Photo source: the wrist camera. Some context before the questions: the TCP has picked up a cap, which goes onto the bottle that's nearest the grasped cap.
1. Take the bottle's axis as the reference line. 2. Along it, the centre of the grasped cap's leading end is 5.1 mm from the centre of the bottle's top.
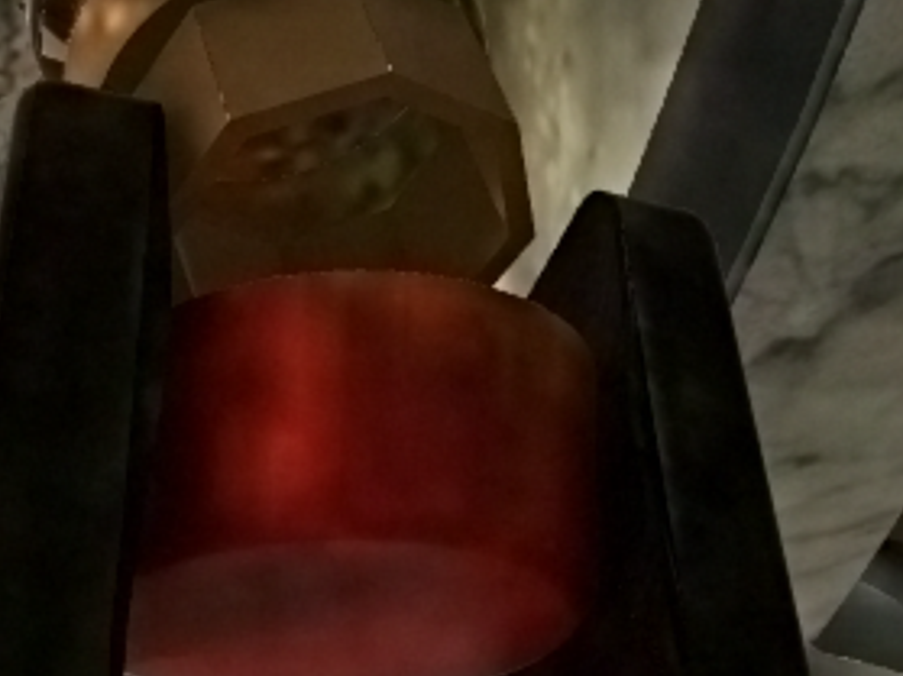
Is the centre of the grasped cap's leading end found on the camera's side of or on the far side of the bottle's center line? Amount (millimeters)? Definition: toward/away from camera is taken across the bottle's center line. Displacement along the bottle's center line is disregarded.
5.4 mm to the far side
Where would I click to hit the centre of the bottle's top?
(349, 236)
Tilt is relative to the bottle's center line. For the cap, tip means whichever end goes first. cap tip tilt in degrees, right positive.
16
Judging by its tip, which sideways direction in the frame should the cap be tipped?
Left
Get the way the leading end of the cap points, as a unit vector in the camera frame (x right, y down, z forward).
[-0.03, -0.85, 0.52]
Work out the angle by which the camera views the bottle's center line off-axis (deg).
45
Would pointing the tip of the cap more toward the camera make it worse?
Yes
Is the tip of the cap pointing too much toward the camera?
Yes
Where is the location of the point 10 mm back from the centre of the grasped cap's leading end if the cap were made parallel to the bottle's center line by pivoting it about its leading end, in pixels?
(394, 537)
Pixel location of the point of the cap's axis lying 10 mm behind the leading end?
(346, 568)
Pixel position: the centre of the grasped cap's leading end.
(345, 389)
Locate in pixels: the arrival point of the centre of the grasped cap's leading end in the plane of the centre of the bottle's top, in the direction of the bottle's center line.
(322, 321)
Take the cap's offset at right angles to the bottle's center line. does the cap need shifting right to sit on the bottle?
yes
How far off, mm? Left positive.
2.8 mm
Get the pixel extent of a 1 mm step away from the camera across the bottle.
13.8
